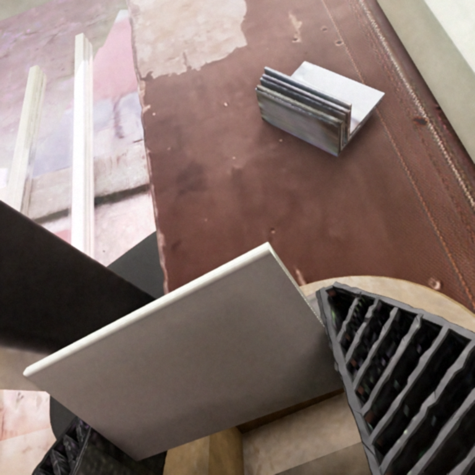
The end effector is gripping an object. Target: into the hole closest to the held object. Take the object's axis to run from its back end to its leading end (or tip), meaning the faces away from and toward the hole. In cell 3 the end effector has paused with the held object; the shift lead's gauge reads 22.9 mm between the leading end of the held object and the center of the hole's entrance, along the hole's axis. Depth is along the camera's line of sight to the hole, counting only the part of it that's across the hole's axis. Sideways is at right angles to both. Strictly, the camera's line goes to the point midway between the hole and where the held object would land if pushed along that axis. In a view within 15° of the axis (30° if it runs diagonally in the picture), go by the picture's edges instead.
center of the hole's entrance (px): (300, 404)
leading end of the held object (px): (239, 372)
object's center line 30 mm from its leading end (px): (165, 290)
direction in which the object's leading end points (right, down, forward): [0.54, 0.74, 0.40]
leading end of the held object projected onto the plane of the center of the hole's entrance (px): (280, 424)
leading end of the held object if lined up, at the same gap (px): (262, 351)
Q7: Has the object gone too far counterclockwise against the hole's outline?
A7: No
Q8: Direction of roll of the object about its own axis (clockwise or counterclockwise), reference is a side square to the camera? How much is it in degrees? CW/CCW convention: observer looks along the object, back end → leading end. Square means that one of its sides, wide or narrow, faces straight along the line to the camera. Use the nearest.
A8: clockwise, 34°
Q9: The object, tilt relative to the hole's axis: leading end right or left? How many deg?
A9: right, 3°
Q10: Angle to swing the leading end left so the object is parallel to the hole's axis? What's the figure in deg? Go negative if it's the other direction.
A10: +3
